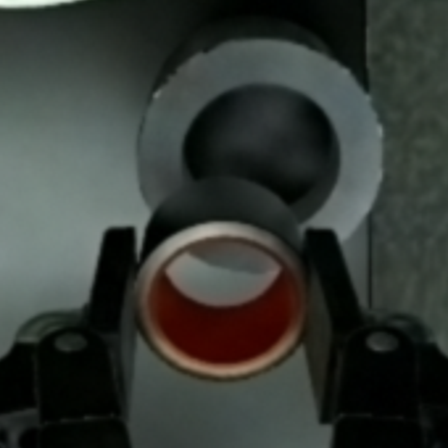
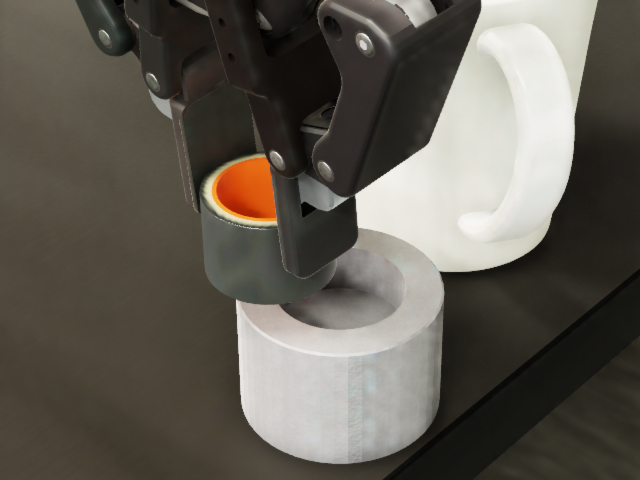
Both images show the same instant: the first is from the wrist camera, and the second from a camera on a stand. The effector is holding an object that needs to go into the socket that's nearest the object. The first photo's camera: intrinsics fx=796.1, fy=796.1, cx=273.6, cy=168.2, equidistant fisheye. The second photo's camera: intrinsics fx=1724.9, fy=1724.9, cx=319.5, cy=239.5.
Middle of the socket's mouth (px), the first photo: (261, 161)
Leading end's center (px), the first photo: (222, 252)
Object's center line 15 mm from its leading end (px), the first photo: (223, 282)
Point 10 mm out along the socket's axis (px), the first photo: (264, 175)
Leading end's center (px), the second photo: (270, 264)
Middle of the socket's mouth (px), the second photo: (339, 287)
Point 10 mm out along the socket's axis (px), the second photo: (339, 258)
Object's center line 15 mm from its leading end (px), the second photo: (269, 219)
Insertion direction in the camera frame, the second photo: [0.01, 0.80, 0.60]
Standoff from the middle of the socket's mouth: 12.3 mm
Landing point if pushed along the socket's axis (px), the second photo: (272, 299)
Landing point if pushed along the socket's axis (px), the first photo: (221, 231)
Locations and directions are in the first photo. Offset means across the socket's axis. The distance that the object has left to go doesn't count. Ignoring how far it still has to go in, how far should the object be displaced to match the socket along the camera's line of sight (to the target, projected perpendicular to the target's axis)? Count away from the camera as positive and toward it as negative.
-16.1 mm
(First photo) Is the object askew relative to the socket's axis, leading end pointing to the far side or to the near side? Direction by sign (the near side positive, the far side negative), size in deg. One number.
0
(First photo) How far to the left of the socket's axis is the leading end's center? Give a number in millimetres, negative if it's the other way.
11.1
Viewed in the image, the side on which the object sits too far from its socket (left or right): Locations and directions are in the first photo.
Left
